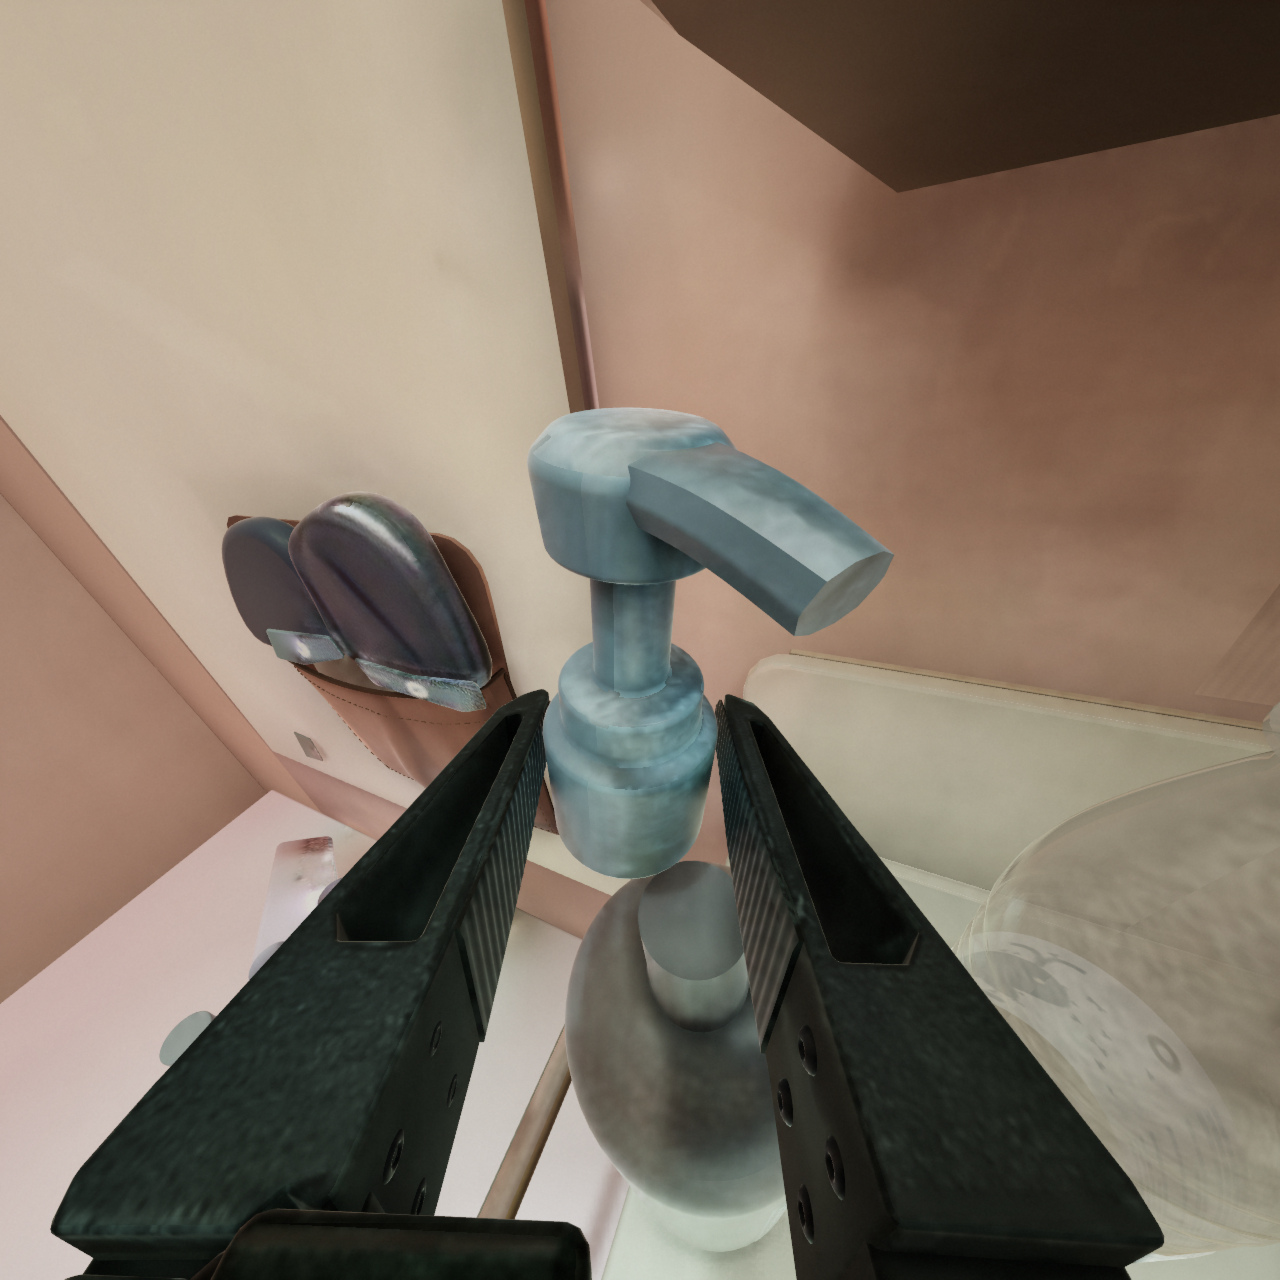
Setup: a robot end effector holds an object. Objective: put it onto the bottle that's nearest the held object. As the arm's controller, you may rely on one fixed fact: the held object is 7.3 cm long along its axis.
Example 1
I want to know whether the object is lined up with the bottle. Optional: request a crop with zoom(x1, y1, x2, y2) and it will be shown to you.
zoom(200, 210, 980, 990)
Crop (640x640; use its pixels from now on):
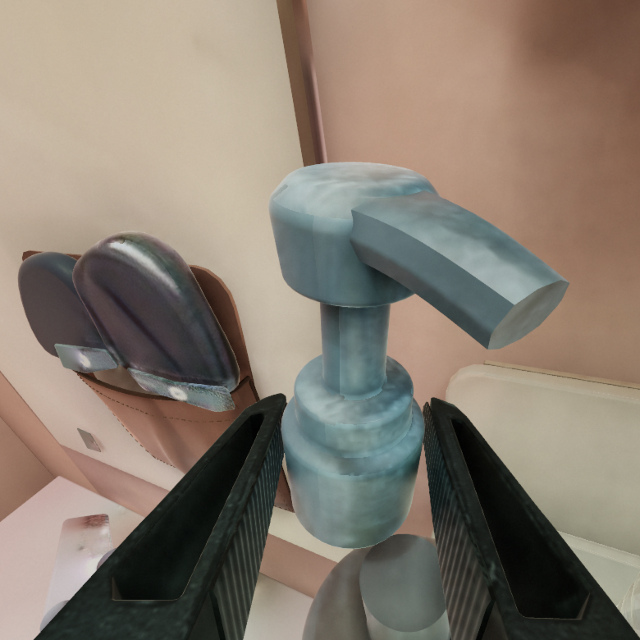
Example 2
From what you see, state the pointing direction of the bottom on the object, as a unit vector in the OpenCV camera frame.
[-0.02, 0.80, 0.59]
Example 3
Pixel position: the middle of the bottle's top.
[404, 578]
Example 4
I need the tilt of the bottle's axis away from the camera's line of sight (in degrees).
24
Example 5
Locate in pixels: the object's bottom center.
[352, 489]
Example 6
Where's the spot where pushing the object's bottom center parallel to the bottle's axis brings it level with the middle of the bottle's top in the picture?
[361, 540]
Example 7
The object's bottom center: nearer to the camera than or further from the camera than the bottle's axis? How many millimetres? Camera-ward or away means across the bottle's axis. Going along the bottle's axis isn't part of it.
11 mm further
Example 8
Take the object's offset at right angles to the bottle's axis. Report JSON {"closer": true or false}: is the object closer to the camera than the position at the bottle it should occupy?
{"closer": false}
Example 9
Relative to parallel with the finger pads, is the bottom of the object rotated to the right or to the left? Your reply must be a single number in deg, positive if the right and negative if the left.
0
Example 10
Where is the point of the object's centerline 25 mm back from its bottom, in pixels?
[353, 419]
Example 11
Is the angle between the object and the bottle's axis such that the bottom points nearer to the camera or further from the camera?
further
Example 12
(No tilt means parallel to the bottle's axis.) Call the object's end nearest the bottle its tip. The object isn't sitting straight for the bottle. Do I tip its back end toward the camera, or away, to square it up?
Away
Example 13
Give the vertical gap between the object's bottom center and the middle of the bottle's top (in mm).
24
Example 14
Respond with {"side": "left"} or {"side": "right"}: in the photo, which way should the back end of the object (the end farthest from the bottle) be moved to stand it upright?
{"side": "left"}
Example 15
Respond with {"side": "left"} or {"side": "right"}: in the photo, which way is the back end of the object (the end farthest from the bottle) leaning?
{"side": "right"}
